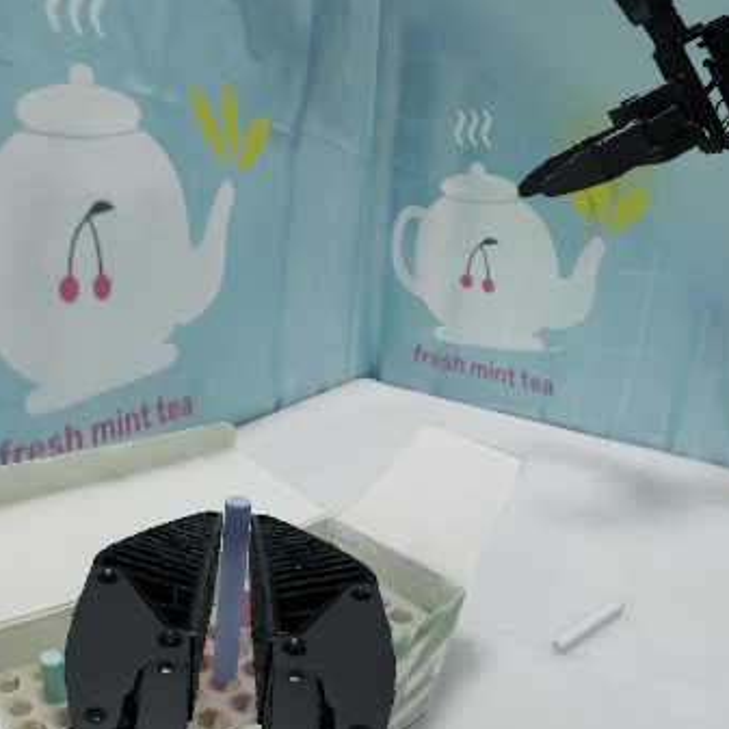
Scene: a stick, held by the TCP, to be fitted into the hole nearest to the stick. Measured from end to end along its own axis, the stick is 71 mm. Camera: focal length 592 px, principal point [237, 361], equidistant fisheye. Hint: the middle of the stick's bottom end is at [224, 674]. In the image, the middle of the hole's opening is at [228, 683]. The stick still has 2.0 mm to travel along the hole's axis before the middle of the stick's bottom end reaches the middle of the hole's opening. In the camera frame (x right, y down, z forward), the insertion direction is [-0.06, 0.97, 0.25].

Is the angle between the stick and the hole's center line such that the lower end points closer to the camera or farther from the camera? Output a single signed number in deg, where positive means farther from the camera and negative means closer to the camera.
-2
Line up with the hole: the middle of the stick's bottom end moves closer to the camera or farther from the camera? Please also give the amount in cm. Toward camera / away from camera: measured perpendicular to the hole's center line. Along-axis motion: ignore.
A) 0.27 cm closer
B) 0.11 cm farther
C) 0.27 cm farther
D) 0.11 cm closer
A
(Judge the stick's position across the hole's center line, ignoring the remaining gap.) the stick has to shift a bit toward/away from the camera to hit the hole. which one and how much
toward, 2.7 mm
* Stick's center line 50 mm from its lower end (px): [233, 558]
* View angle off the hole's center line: 44 deg
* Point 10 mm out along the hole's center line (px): [230, 663]
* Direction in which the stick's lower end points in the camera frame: [-0.07, 0.97, 0.22]
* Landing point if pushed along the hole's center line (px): [224, 677]
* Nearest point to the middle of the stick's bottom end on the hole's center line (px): [229, 679]
